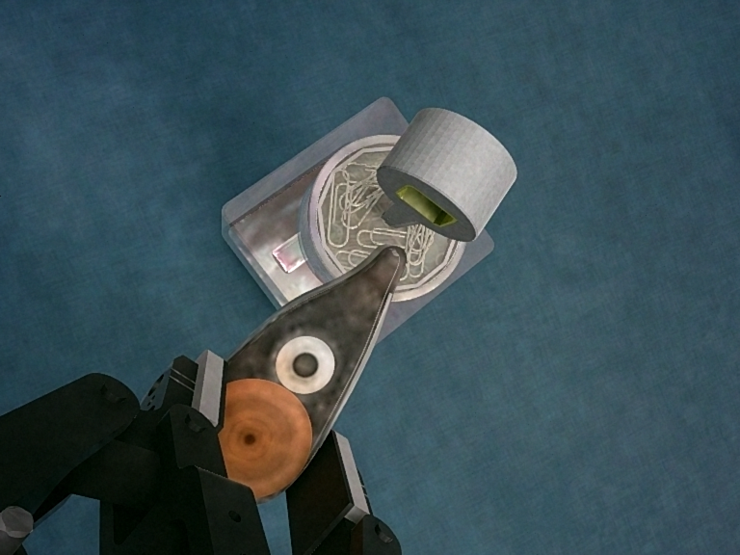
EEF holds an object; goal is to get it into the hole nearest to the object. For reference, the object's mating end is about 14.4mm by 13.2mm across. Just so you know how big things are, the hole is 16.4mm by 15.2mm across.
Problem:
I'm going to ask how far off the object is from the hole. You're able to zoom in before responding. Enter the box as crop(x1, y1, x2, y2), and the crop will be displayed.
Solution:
crop(220, 180, 520, 480)
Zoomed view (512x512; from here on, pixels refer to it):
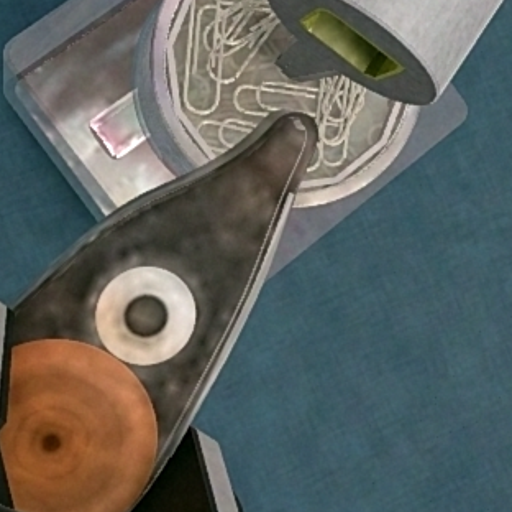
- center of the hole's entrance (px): (349, 45)
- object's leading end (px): (305, 114)
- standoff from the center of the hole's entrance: 14 mm
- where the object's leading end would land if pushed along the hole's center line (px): (349, 49)
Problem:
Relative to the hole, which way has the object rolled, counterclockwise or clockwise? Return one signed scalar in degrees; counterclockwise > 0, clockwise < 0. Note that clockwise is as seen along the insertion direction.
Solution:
-2.8
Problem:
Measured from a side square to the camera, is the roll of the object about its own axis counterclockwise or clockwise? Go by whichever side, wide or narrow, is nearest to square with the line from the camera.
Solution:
clockwise
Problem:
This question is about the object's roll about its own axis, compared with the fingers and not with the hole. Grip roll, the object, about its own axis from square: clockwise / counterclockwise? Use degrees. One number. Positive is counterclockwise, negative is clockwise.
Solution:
7.7
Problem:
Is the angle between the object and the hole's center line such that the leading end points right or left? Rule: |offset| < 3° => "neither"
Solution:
right
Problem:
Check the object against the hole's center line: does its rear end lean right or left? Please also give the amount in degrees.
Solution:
3.7° left
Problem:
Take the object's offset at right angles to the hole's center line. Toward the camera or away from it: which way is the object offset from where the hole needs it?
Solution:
Away
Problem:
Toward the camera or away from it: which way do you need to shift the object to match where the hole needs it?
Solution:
Toward
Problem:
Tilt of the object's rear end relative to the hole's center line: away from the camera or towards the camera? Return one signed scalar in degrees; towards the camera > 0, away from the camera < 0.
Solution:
-7.7
